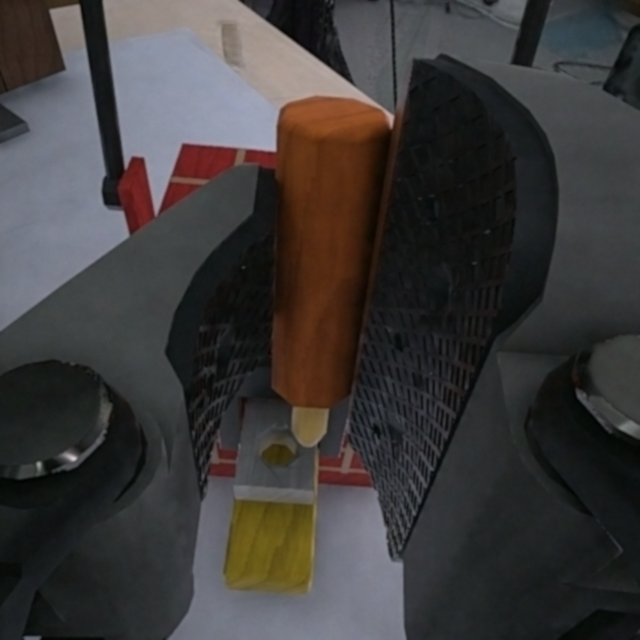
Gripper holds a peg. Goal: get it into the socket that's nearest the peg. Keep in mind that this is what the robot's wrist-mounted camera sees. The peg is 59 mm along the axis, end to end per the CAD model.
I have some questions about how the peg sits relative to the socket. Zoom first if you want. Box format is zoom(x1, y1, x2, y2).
zoom(190, 260, 440, 510)
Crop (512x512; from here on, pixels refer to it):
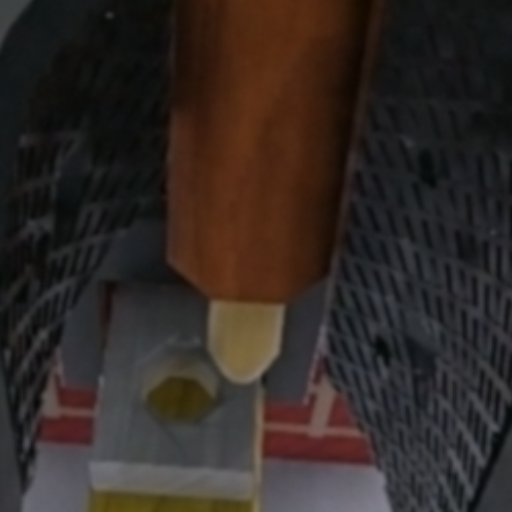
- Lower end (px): x=241, y=369
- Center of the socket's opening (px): x=180, y=382
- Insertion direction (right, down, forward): [-0.07, 0.63, 0.77]
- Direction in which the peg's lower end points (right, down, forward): [-0.07, 0.77, 0.63]
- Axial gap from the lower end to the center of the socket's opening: 0.0146 m
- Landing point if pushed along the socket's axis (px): x=232, y=439
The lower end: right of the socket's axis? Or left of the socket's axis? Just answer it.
Right
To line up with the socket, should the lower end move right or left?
Left
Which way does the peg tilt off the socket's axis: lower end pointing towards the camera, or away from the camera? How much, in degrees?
Towards, 11 degrees
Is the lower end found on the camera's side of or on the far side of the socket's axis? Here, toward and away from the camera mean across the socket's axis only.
Camera's side
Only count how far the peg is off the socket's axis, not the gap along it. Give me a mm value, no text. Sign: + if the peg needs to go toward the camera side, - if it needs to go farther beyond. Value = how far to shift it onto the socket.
-5.6
